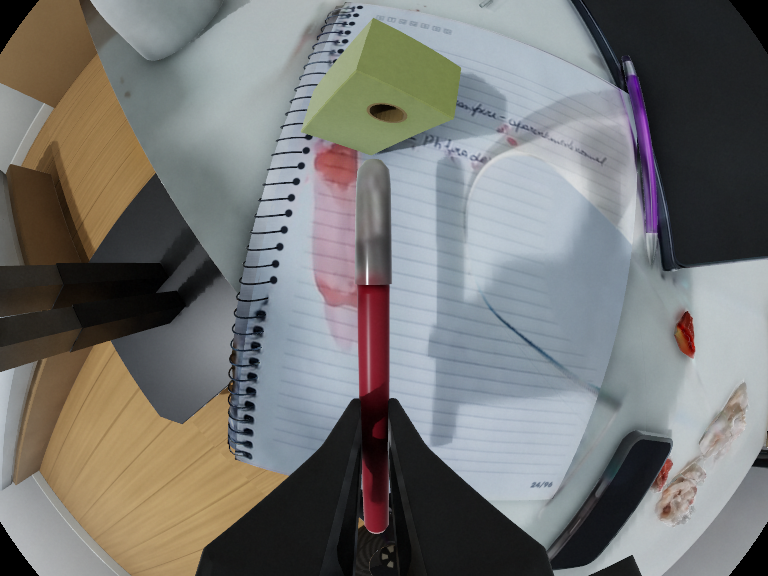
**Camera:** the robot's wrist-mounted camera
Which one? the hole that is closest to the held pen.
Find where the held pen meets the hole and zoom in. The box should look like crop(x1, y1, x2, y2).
crop(240, 50, 480, 290)
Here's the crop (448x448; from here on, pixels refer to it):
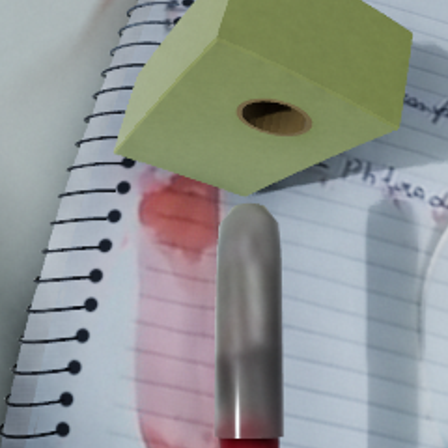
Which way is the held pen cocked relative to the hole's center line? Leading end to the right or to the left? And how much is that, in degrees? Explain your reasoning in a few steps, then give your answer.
Leading end at (249, 205)
30 mm back along its center line: (249, 374)
If it were straight, that would be at (214, 370)
The difference has a component of 34.4 px to the right
At about 5.89 px/mm, that's 34.4 / 5.89 = 5.8 mm
Its tail end leans asin(5.8 / 30) = 11° that way, so its leading end points to the left
So: Left, 11 degrees
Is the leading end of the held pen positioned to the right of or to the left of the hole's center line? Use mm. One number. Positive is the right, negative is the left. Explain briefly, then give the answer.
Leading end at (249, 205), hole at (274, 118)
Gap along the axis ≈ 18.6 mm
Pushed straight in, it lands at (269, 117)
Its miss has a component of 4.4 px to the left
Scale that way ≈ 5.43 px/mm
Offset = 4.4 / 5.43 = 0.8 mm
So: -0.8
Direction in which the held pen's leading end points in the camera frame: [0.00, -1.00, -0.07]
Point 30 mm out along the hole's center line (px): (240, 267)
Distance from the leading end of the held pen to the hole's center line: 0.8 mm
